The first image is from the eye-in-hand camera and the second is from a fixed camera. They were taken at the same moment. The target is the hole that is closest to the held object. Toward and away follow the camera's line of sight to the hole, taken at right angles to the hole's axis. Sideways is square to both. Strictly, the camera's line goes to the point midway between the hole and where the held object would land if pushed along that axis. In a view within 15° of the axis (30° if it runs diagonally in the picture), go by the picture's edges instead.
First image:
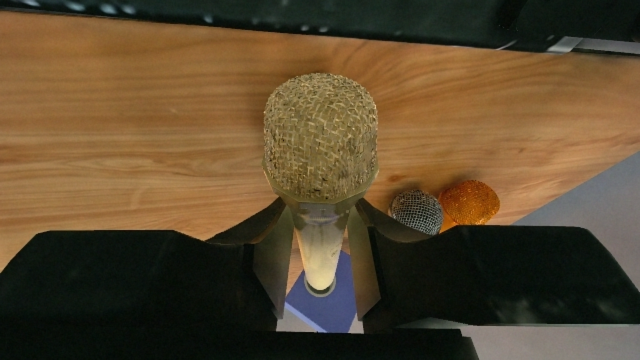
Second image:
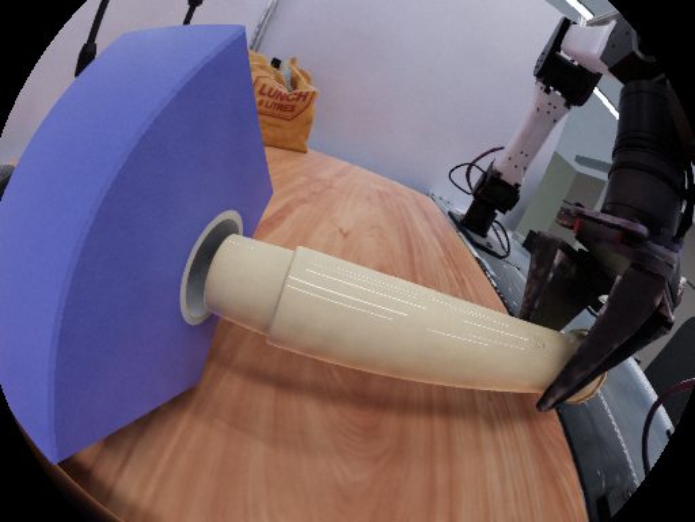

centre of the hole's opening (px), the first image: (320, 279)
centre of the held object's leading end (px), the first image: (320, 278)
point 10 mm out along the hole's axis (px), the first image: (321, 277)
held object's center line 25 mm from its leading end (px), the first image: (320, 272)
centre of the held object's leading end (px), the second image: (219, 271)
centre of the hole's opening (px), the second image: (215, 268)
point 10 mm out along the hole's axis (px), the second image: (242, 280)
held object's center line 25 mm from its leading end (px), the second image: (295, 298)
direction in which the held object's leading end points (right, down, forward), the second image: [-0.93, -0.32, -0.18]
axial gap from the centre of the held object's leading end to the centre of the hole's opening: 0.18 cm
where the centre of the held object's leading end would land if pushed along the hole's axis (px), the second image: (215, 269)
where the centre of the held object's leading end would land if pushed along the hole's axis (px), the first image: (320, 278)

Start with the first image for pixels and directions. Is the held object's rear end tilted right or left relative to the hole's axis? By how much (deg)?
6° left

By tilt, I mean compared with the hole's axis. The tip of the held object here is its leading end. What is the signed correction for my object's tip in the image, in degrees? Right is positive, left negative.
-6°
